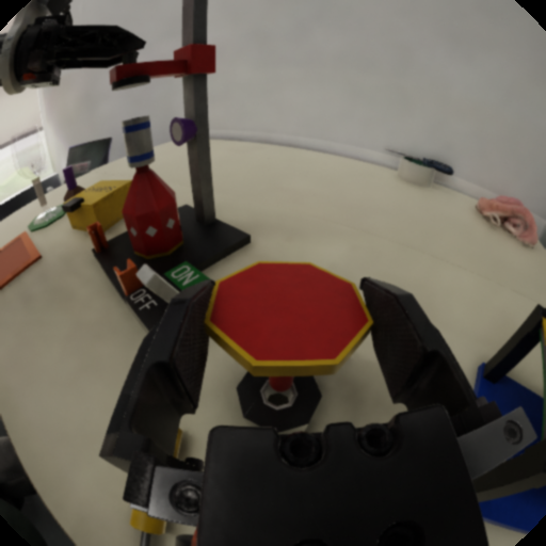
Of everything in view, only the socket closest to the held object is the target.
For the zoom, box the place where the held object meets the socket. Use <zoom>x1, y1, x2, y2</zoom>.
<zoom>230, 310, 340, 420</zoom>
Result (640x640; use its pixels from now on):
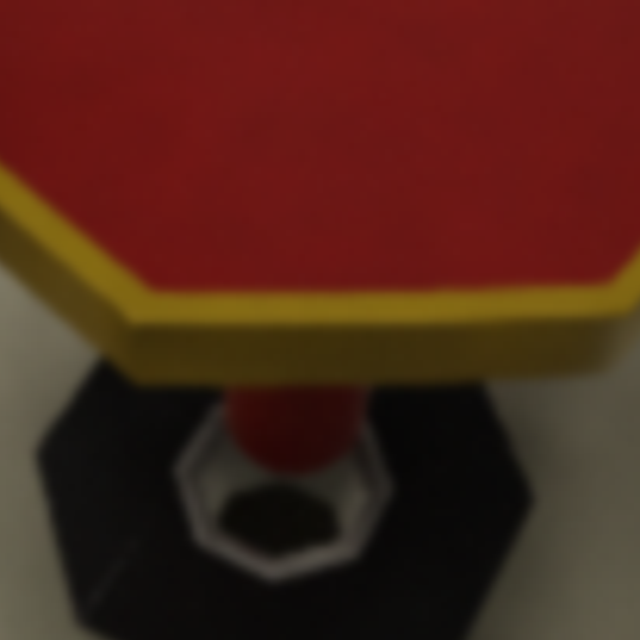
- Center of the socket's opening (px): (284, 479)
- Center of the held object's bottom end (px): (292, 429)
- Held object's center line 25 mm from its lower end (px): (310, 267)
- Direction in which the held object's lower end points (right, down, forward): [-0.04, 0.85, 0.53]
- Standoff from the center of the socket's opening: 2 mm
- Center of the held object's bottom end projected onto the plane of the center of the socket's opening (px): (291, 436)
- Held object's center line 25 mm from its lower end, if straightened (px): (308, 301)
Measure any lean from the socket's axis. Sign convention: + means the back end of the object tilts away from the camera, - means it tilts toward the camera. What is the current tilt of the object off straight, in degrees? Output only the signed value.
+8
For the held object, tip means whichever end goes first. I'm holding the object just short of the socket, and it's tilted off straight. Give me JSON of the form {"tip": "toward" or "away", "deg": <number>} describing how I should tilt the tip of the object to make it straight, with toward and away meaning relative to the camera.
{"tip": "away", "deg": 8}
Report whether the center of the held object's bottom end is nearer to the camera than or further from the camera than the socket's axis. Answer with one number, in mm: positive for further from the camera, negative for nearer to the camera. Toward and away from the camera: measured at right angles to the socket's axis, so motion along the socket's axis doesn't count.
+5
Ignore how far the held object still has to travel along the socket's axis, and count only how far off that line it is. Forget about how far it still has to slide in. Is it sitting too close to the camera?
No
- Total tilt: 8 degrees
